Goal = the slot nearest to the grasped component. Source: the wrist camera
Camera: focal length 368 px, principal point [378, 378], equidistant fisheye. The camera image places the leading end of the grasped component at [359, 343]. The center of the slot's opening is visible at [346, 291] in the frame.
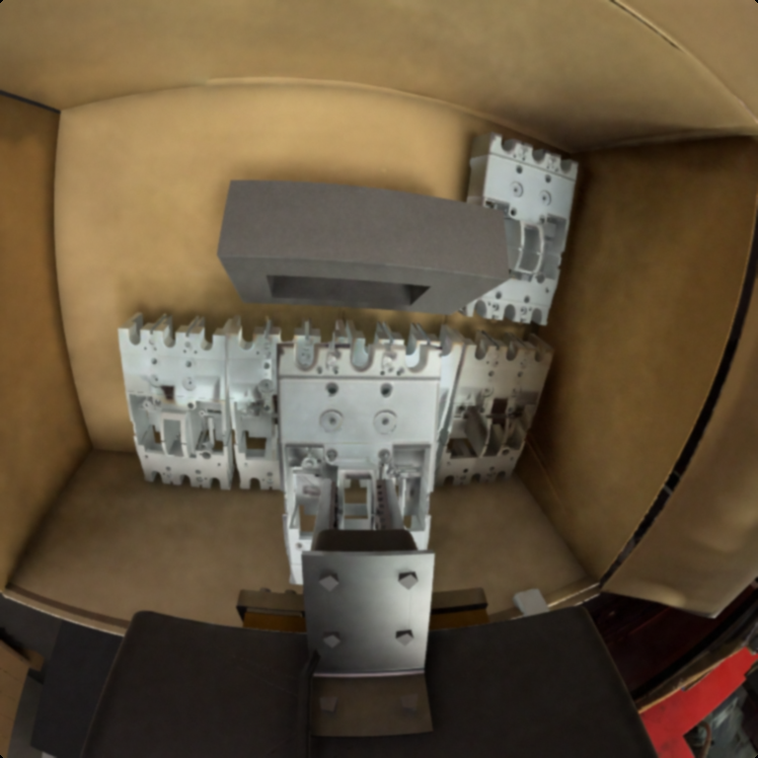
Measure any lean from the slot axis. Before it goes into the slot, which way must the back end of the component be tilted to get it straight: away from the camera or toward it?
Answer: The back end must be tilted 12° toward the camera.
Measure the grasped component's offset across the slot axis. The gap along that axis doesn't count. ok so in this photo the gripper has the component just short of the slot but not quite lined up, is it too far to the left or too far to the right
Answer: too far to the right
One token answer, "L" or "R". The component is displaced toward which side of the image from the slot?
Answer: R
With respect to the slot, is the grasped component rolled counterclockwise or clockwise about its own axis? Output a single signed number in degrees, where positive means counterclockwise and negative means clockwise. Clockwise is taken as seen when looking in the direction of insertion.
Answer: 7
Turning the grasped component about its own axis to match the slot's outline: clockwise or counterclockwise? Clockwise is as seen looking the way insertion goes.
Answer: Clockwise
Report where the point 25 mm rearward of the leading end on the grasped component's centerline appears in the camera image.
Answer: [357, 393]
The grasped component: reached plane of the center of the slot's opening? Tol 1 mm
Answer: No
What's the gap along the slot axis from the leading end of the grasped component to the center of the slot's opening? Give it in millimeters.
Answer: 27 mm
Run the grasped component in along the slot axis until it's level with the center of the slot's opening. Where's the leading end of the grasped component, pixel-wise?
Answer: [360, 289]
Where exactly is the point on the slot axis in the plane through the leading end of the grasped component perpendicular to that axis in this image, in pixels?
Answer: [344, 343]
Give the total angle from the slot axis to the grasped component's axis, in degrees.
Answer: 12
